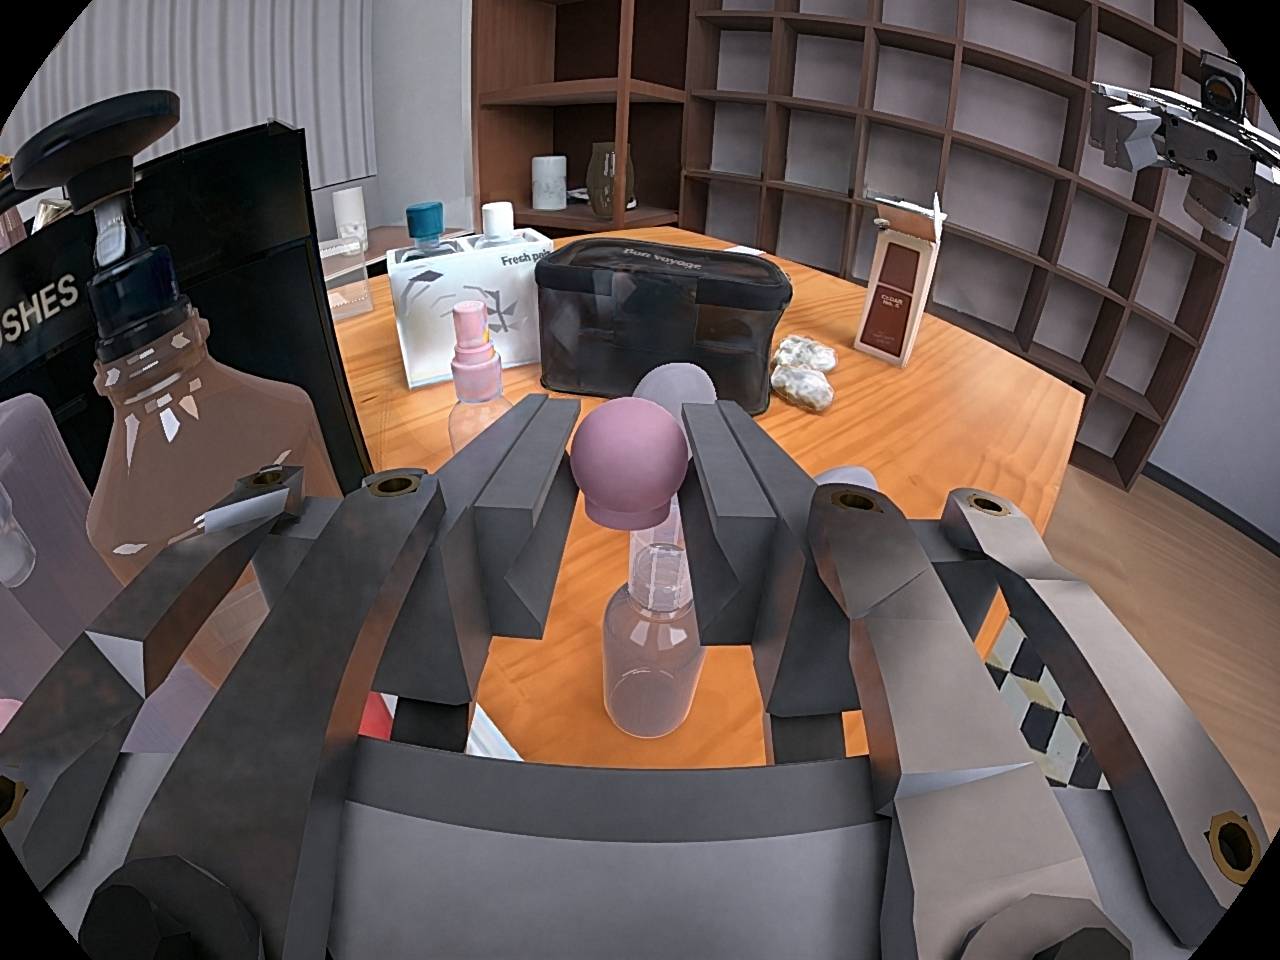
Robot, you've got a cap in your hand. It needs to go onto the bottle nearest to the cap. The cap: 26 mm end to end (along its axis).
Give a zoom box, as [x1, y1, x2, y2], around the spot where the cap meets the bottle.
[460, 350, 750, 640]
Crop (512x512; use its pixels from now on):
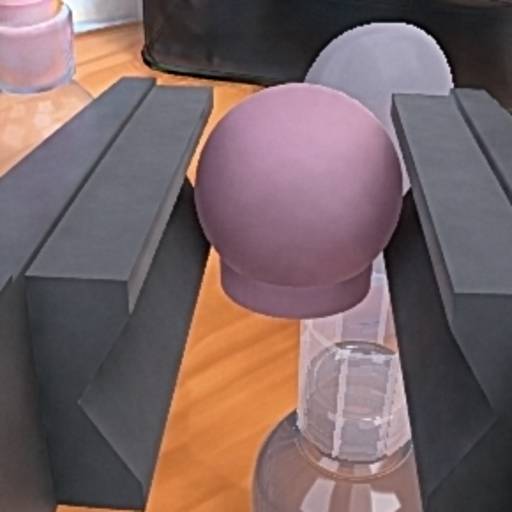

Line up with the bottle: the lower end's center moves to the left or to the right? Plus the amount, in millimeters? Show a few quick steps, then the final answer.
Lower end at (295, 281), bottle at (367, 313)
Gap along the axis ≈ 5.3 mm
Pushed straight on, it lands at (294, 311)
Its miss has a component of 73.4 px to the left
Scale that way ≈ 7.57 px/mm
Offset = 73.4 / 7.57 = 9.7 mm
So: Right, 9.7 mm

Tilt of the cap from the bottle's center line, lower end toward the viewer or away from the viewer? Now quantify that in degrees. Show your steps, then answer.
Lower end at (295, 281)
20 mm back along its center line: (300, 133)
If it were straight, that would be at (300, 151)
The difference has a component of 21.4 px away from the viewer
At about 4.71 px/mm, that's 21.4 / 4.71 = 4.5 mm
Its tail end leans asin(4.5 / 20) = 13° that way, so its lower end points toward the viewer
So: Toward, 13°

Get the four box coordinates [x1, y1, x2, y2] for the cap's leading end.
[220, 247, 370, 320]

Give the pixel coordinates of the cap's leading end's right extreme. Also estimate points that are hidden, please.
(370, 286)

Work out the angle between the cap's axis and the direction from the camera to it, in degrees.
61°

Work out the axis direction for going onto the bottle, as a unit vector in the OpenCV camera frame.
[-0.04, 0.78, 0.63]
